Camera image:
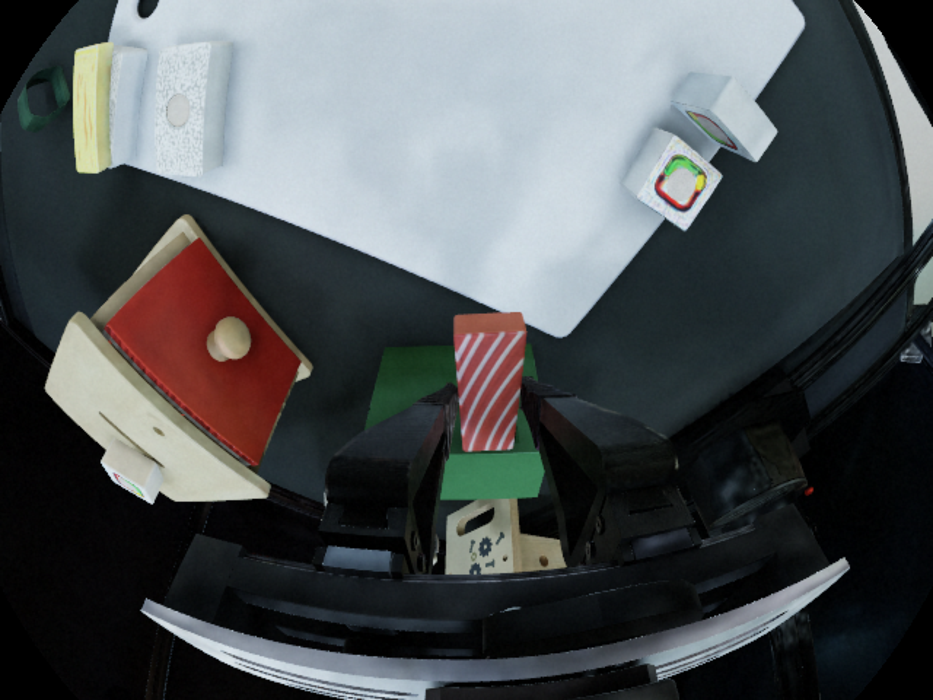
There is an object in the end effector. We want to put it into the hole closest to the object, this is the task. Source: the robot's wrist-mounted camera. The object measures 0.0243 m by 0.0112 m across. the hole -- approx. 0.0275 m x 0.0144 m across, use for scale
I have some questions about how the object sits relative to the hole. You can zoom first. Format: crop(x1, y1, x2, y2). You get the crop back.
crop(350, 230, 640, 520)
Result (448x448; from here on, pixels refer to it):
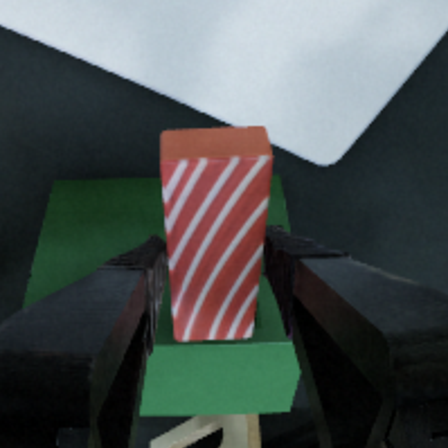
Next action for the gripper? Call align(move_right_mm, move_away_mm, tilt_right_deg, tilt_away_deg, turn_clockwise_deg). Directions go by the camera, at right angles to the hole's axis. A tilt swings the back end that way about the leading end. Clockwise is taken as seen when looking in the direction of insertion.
align(2.6, 12.9, 0, 2, 2)
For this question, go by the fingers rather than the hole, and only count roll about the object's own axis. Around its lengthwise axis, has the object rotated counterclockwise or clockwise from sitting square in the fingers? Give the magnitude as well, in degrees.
Counterclockwise, 1°
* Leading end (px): (212, 326)
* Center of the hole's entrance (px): (220, 312)
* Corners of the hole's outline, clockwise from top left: (181, 297), (258, 295), (261, 328), (180, 331)
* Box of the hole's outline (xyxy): [180, 295, 261, 331]
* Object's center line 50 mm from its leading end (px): (214, 219)
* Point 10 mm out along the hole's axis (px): (221, 295)
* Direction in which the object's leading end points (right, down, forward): [0.04, 0.72, 0.69]
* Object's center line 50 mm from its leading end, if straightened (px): (212, 214)
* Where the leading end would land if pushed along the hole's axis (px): (212, 344)
